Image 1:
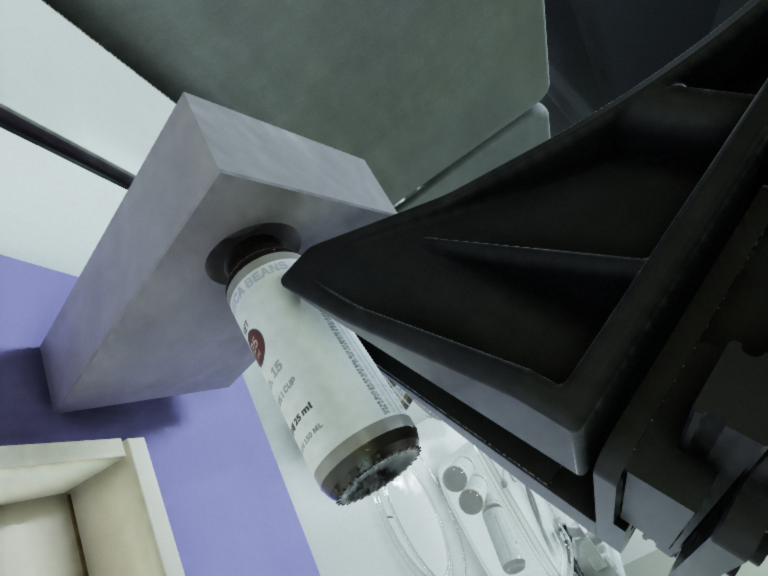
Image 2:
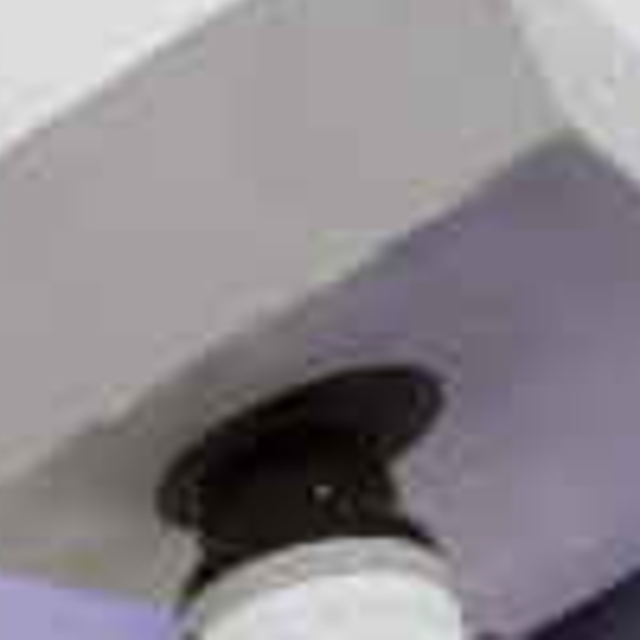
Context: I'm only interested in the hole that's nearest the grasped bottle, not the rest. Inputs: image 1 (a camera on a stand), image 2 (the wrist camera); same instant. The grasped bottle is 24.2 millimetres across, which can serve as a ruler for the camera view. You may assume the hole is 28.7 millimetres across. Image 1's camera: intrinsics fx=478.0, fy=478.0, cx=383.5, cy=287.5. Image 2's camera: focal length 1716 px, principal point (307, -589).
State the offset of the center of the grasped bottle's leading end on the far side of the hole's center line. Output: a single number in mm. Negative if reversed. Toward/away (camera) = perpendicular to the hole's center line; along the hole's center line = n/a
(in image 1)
-1.6

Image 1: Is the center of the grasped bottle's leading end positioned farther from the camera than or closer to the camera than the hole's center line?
Closer

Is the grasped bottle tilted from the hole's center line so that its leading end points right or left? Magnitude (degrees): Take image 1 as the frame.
Left, 4 degrees

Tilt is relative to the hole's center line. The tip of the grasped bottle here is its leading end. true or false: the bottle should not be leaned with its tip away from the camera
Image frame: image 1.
true

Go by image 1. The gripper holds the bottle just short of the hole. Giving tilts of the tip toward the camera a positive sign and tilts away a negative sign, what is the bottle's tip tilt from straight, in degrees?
-10°
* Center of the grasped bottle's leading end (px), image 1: (255, 259)
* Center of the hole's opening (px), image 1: (255, 255)
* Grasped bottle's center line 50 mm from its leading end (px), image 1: (336, 400)
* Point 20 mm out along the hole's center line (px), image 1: (280, 312)
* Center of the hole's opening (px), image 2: (302, 450)
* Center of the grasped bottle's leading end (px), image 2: (292, 480)
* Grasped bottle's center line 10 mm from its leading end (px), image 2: (312, 600)
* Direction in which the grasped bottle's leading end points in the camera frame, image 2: [-0.18, -0.52, 0.83]
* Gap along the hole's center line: 2.1 mm
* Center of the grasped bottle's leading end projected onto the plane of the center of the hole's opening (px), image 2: (285, 456)
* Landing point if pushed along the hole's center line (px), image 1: (252, 253)

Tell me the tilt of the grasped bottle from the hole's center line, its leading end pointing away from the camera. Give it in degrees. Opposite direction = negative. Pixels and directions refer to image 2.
7
